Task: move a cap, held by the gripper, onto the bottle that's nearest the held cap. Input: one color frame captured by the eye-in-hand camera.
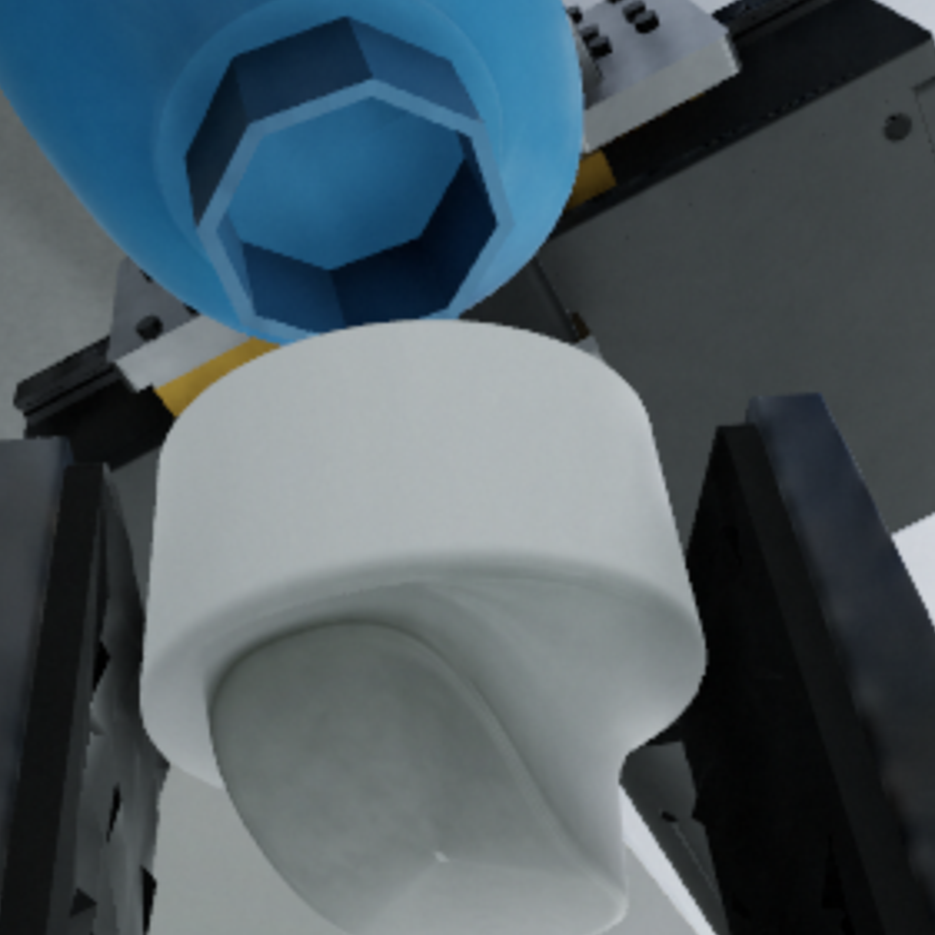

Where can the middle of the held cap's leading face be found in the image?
(409, 475)
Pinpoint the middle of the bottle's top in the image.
(360, 227)
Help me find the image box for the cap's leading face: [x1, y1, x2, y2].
[158, 320, 651, 593]
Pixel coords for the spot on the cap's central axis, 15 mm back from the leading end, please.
(428, 694)
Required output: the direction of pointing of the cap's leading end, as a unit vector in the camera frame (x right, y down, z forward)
[-0.11, -0.78, 0.62]
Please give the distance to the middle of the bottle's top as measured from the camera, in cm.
11.5 cm
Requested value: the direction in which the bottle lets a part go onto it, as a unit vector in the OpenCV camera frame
[-0.25, -0.57, 0.78]
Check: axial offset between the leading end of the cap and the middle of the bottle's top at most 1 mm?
No
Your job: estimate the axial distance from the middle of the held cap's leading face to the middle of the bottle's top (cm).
3.16
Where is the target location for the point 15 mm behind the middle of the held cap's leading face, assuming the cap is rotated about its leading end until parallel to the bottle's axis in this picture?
(463, 649)
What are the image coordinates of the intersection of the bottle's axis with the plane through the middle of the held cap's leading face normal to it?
(446, 474)
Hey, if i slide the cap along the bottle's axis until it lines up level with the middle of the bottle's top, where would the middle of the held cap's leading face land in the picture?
(331, 225)
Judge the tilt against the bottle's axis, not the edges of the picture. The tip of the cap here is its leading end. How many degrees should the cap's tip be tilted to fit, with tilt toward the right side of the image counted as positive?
-11°
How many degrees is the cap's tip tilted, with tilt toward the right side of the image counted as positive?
11°
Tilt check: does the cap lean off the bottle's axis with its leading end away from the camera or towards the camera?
Towards
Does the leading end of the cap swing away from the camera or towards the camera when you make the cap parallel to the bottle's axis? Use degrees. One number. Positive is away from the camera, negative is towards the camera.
14
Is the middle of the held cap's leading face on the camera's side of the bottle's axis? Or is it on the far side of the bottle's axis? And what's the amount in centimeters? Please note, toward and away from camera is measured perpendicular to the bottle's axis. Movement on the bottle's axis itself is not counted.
0.10 cm to the camera's side
